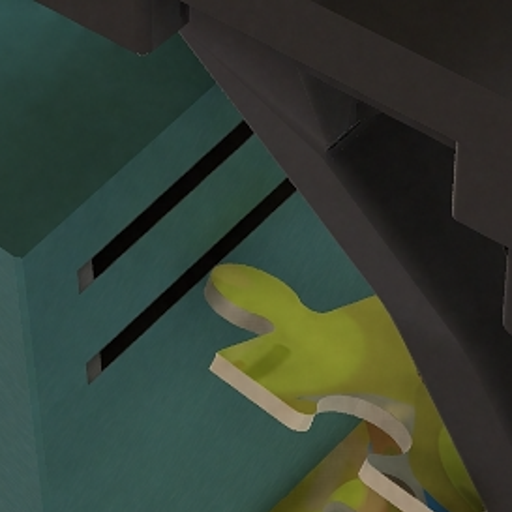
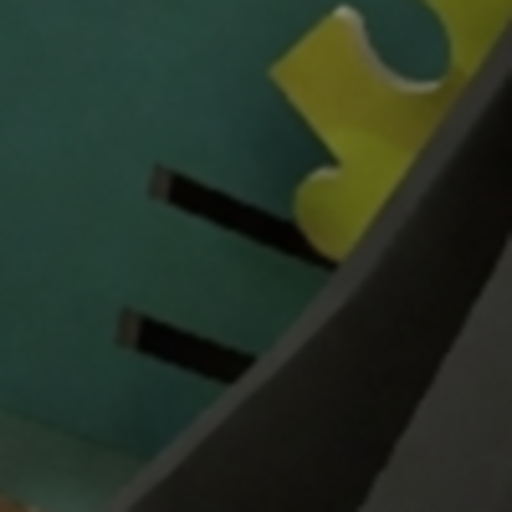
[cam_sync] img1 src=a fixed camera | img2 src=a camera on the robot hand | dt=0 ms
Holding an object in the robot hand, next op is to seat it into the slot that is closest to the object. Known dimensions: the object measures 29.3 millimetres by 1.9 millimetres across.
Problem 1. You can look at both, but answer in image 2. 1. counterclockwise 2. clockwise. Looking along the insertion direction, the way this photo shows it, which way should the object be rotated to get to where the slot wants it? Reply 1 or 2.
1
